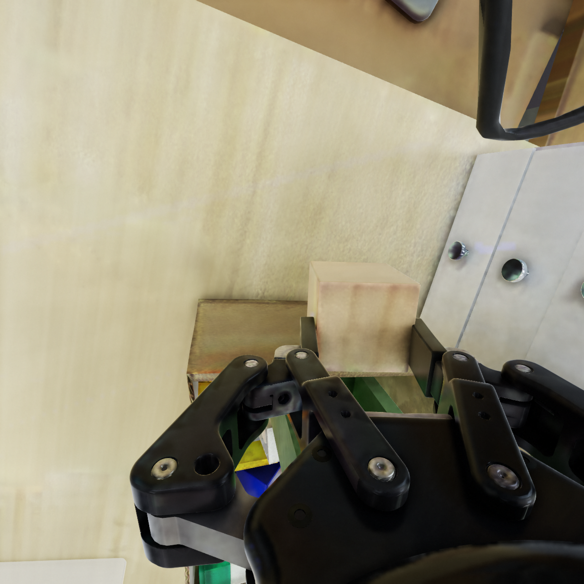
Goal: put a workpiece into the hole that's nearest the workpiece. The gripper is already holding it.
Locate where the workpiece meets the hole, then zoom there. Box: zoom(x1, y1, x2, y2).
zoom(210, 200, 470, 460)
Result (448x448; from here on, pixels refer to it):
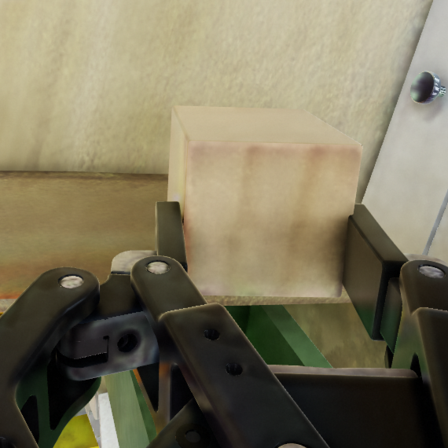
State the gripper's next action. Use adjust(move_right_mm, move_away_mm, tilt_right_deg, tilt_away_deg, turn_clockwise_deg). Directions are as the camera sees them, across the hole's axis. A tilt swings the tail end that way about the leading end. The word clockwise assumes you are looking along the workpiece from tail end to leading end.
adjust(-4.7, 4.4, 3, 0, -10)
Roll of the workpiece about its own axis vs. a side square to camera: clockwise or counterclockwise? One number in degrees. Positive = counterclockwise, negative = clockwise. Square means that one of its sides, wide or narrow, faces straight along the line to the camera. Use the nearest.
14
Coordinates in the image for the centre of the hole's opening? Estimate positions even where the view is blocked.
(217, 334)
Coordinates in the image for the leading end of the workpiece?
(242, 258)
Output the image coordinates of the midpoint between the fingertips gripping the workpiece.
(256, 227)
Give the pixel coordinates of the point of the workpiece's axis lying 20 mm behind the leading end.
(247, 201)
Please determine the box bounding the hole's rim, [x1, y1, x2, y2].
[136, 294, 315, 389]
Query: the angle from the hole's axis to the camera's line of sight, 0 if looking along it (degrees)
57
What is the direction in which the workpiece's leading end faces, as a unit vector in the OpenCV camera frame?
[-0.03, 0.96, 0.27]
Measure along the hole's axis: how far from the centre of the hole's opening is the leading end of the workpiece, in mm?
33.5 mm
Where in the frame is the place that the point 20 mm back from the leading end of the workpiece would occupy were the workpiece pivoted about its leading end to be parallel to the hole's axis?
(251, 202)
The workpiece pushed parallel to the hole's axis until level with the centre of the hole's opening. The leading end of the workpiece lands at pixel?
(229, 344)
